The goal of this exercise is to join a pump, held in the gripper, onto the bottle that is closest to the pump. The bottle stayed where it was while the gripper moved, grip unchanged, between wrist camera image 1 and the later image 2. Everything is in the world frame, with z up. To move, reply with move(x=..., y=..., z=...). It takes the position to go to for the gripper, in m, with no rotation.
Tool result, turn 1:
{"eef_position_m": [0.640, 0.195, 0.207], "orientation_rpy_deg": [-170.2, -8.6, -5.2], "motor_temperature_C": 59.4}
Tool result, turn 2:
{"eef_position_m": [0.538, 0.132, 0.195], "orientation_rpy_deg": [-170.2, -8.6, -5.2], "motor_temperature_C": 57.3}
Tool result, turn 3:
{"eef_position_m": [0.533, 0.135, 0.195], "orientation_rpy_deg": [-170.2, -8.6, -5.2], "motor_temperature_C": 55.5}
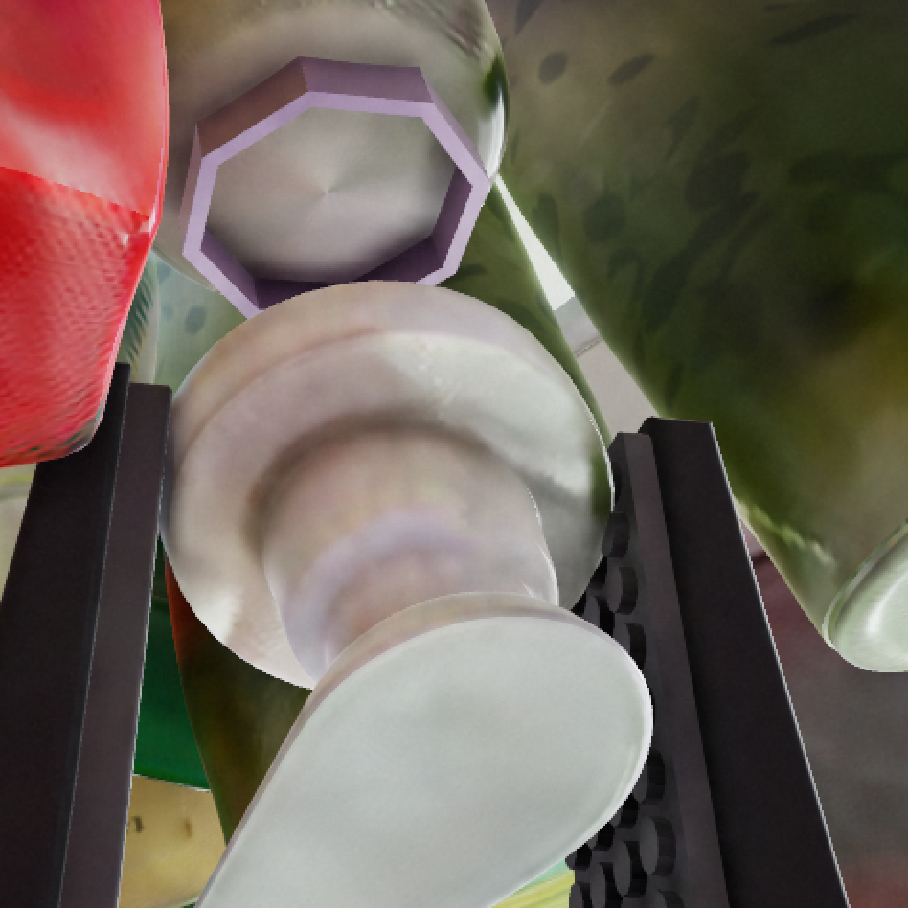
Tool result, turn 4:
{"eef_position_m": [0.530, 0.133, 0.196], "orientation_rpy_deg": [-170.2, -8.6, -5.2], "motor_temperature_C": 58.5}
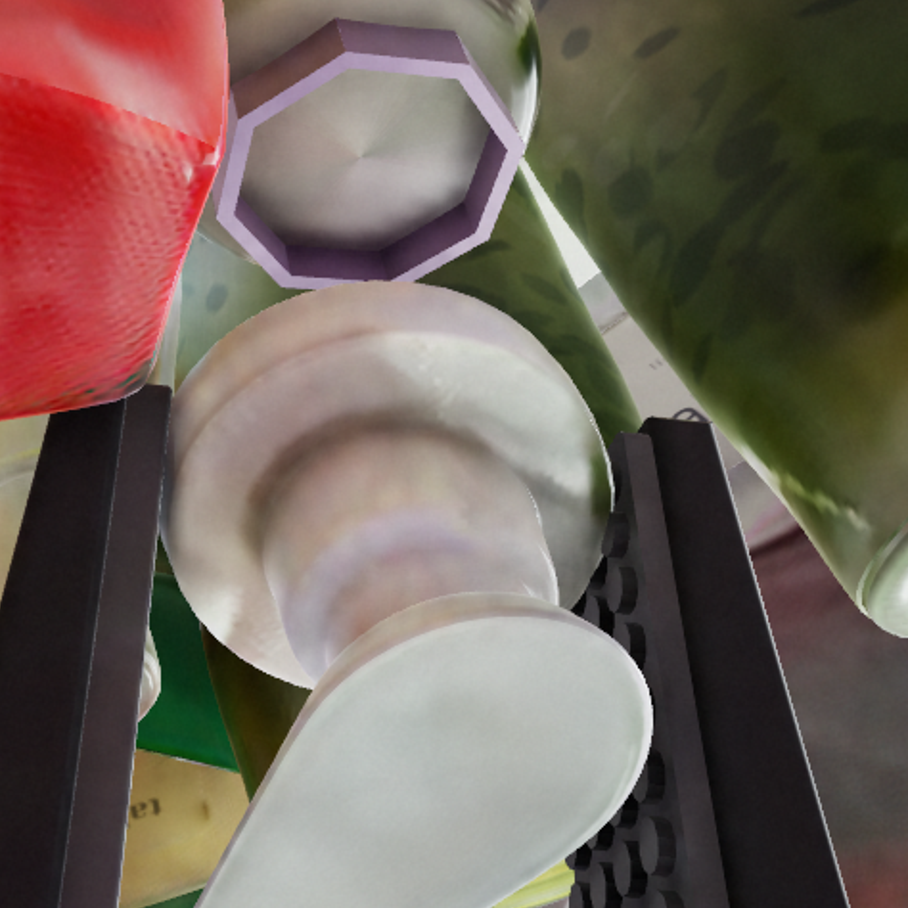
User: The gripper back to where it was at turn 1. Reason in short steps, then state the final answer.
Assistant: Now at [0.530, 0.133, 0.196]
Move by [0.110, 0.062, 0.011]
x: 0.530 + 0.110 = 0.640
y: 0.133 + 0.062 = 0.195
z: 0.196 + 0.011 = 0.207
=> move(x=0.640, y=0.195, z=0.207)
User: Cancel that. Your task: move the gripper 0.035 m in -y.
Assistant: move(x=0.530, y=0.098, z=0.196)
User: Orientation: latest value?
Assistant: [-170.2, -8.6, -5.2]
